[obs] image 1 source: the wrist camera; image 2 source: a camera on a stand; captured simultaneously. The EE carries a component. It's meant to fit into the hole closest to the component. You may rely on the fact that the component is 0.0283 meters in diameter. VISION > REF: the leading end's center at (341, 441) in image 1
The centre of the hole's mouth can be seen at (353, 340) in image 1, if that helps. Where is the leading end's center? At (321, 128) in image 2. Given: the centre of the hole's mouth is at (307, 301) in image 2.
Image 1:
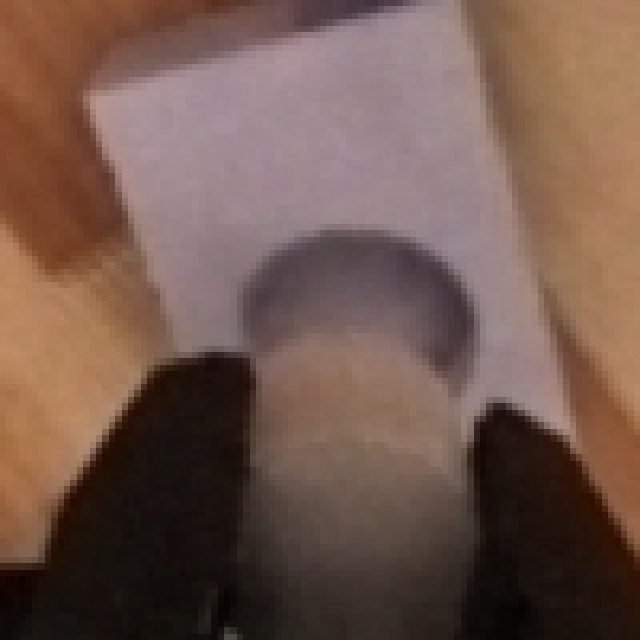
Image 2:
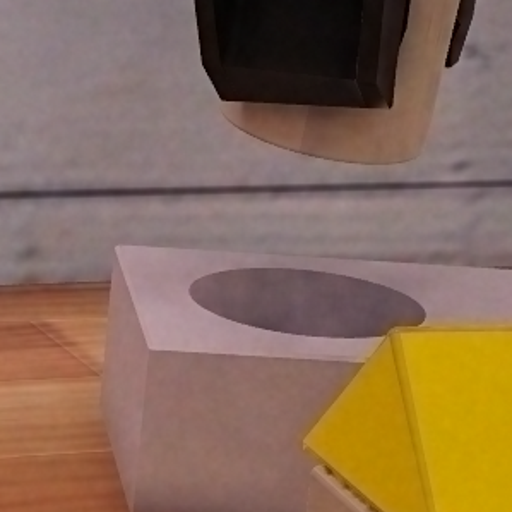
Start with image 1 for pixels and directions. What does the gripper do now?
Swing the component's rear end 2° left and 6° away from the camera, pivoting on its leading end. Then slide it straight in.
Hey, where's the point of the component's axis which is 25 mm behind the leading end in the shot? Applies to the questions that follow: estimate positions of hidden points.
(344, 544)
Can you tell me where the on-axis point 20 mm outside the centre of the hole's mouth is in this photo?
(348, 417)
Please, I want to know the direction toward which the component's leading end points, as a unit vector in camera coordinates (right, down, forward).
[0.08, -0.31, 0.95]
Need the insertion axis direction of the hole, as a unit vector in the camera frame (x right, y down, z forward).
[0.13, -0.41, 0.90]
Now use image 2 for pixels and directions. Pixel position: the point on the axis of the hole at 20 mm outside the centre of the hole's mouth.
(323, 160)
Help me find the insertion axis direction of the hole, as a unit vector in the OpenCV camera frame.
[-0.09, 0.95, 0.29]
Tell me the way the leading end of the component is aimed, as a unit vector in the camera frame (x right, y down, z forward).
[-0.18, 0.92, 0.35]
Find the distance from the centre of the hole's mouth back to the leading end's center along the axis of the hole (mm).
24 mm
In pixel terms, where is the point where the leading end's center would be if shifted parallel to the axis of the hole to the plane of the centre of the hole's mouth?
(302, 299)
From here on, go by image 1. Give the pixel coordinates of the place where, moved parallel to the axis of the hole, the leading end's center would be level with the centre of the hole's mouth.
(348, 346)
